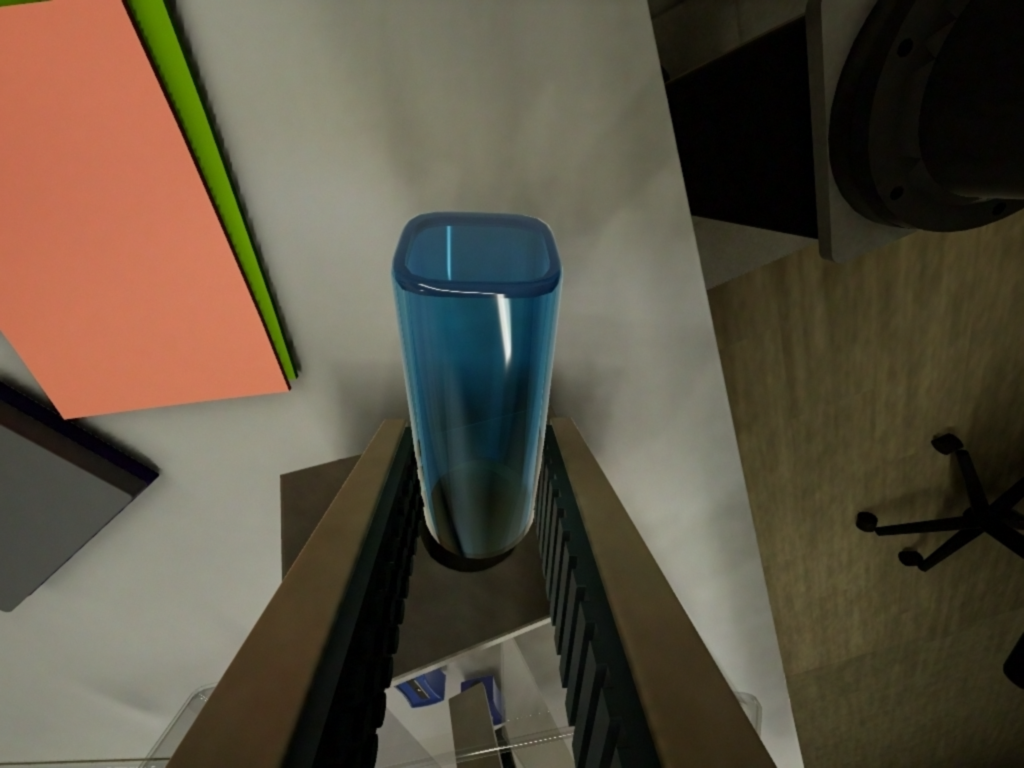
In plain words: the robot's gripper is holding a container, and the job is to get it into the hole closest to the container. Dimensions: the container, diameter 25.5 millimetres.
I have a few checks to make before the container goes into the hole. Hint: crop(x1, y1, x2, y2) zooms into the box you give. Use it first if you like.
crop(270, 200, 760, 690)
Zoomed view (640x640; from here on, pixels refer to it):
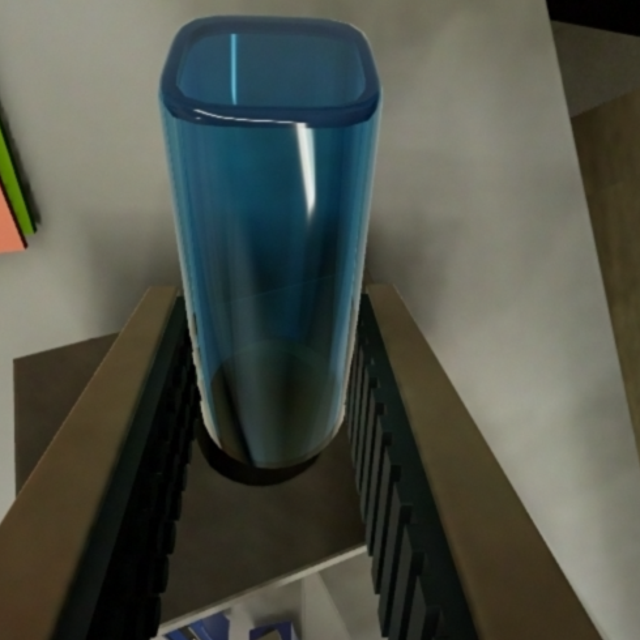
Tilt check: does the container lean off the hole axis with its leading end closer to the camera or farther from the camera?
Closer
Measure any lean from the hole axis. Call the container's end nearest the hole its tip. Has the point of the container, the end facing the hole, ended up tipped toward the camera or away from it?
Toward the camera
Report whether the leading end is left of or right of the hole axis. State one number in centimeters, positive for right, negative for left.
0.2
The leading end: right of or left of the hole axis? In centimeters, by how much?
0.2 cm right
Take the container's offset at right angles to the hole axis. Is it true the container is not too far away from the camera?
Yes
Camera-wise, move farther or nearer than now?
Farther
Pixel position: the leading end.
[274, 395]
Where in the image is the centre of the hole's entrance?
[263, 412]
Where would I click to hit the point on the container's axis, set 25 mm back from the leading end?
[274, 309]
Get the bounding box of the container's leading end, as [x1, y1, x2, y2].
[201, 334, 346, 468]
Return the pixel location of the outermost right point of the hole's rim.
[331, 409]
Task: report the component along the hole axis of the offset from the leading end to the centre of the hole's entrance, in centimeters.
1.9
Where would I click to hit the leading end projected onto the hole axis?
[262, 380]
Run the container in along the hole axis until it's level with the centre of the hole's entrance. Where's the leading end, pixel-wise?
[274, 425]
